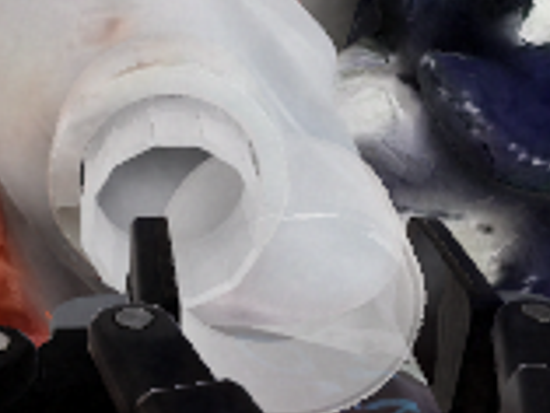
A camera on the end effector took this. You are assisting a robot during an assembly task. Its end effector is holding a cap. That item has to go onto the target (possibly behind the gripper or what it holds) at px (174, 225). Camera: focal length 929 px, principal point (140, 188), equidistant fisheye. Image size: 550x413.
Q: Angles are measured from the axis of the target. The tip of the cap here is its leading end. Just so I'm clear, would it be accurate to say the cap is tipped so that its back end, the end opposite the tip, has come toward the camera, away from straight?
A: No
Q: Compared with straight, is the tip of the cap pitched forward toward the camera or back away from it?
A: The tip is pitched forward toward the camera.
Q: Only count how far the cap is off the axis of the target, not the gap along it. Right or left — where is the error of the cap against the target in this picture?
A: Right
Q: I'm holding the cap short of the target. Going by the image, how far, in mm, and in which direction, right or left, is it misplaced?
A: 19.3 mm, right
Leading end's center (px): (278, 246)
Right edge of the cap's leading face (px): (396, 220)
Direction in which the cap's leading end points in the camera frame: [-0.02, -0.45, 0.89]
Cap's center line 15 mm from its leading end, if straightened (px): (290, 281)
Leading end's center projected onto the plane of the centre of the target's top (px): (263, 203)
